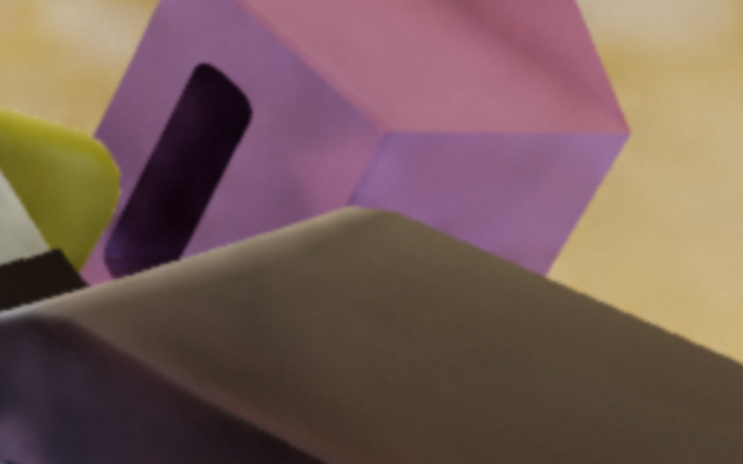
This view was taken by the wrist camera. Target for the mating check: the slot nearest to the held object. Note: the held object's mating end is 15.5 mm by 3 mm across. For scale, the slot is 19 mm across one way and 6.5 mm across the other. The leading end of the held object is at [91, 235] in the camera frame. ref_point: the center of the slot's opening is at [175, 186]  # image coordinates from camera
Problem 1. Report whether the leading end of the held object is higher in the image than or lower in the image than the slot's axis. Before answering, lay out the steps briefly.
Leading end at [91, 235], slot at [175, 186]
Gap along the axis ≈ 10.8 mm
Pushed straight in, it lands at [201, 232]
Its miss has a component of 46.1 px toward the bottom of the picture
Scale that way ≈ 14.11 px/mm
Offset = 46.1 / 14.11 = 3.3 mm
Final answer: lower
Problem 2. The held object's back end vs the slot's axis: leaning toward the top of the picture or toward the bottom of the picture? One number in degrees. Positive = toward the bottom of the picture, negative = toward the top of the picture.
-11
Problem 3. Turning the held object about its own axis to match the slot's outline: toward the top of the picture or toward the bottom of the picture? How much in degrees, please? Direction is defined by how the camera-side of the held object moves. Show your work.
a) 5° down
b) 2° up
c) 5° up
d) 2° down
Across its leading end, its midline runs from [53, 300] to [131, 168]
Matched to the slot, that would run from [52, 299] to [132, 169]
So it's rolled about 2° toward the top of the picture
Final answer: d
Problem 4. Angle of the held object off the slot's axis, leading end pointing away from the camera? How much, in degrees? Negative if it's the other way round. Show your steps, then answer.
If it were straight, the held object would be seen about 46° from end-on
It's seen about 49° from end-on
Its back end leans 49 - 46 = 3° further from the camera, so its leading end points nearer to the camera
Final answer: -3
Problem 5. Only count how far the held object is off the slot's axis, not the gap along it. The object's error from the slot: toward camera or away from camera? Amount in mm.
Toward camera, 2.3 mm.
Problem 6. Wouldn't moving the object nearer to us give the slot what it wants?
No
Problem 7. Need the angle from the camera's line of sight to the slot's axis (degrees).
44°
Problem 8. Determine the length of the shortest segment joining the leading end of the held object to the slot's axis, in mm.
4.0 mm
